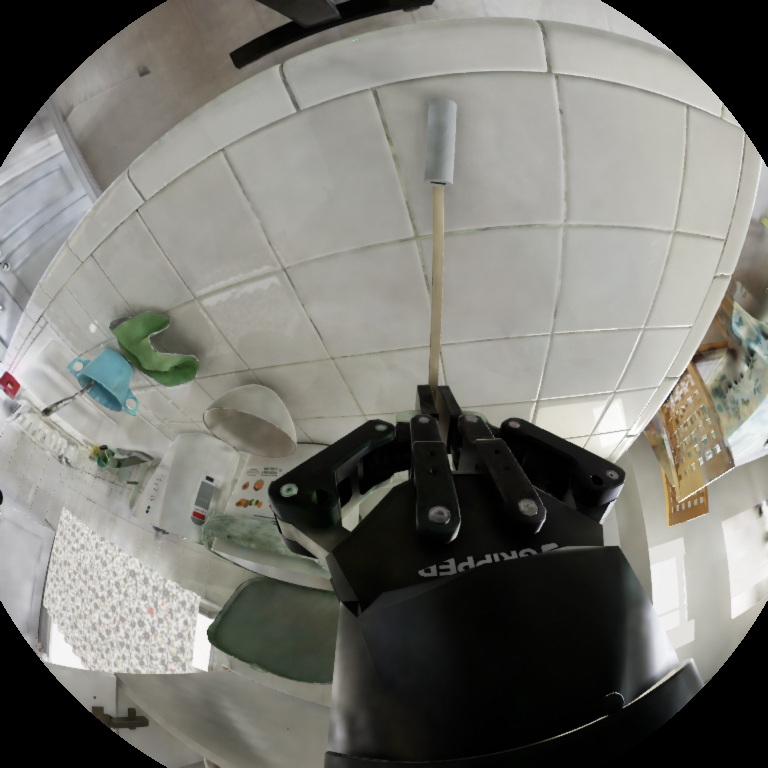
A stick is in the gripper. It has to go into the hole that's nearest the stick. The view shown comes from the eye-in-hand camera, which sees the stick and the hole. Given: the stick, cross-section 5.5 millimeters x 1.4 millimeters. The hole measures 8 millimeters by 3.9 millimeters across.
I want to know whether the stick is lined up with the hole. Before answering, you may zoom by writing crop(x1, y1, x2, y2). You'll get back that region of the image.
crop(400, 170, 500, 270)
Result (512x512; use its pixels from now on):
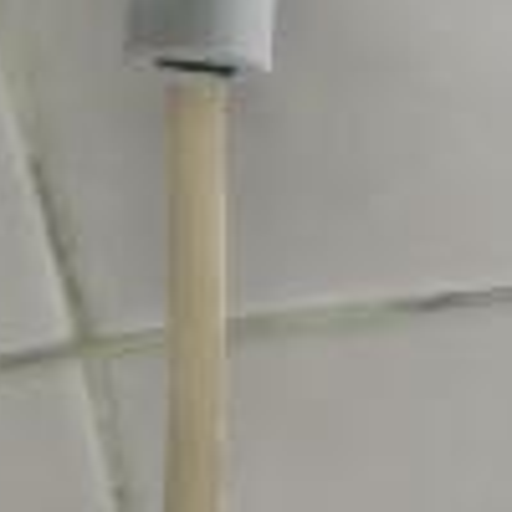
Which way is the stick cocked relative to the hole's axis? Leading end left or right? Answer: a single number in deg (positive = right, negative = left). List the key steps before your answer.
Leading end at [194, 86]
30 mm back along its center line: [195, 369]
If it were straight, that would be at [171, 368]
The difference has a component of 23.2 px right
At about 10.09 px/mm, that's 23.2 / 10.09 = 2.3 mm
Its tail end leans asin(2.3 / 30) = 4° that way, so its leading end points left
So: -4
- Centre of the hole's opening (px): [195, 66]
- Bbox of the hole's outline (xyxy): [154, 57, 236, 76]
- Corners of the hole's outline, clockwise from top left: [157, 57], [236, 67], [232, 76], [154, 66]
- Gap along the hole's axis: 3.1 mm
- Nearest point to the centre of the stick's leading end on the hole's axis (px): [193, 94]
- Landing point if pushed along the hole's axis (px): [196, 58]
